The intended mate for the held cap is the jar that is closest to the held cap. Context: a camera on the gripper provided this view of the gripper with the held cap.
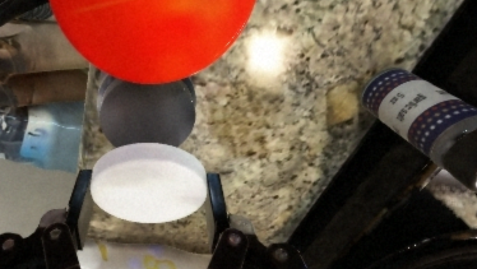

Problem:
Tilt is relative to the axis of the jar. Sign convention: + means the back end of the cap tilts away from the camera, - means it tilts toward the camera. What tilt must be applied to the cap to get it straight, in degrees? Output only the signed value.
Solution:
-11
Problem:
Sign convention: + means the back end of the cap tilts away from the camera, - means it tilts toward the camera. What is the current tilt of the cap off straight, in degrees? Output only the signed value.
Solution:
+11
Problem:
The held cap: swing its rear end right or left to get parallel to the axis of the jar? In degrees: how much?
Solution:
6° right
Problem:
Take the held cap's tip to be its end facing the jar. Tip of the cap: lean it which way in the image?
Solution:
Left
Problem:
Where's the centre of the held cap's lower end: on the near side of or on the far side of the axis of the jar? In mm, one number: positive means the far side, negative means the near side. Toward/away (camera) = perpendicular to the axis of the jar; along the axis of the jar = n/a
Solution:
25.6
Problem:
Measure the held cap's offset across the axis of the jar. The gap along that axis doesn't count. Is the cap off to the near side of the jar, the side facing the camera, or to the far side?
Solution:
far
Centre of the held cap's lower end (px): (149, 179)
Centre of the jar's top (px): (148, 120)
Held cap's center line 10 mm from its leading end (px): (148, 194)
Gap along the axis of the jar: 23.3 mm
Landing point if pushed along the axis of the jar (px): (147, 153)
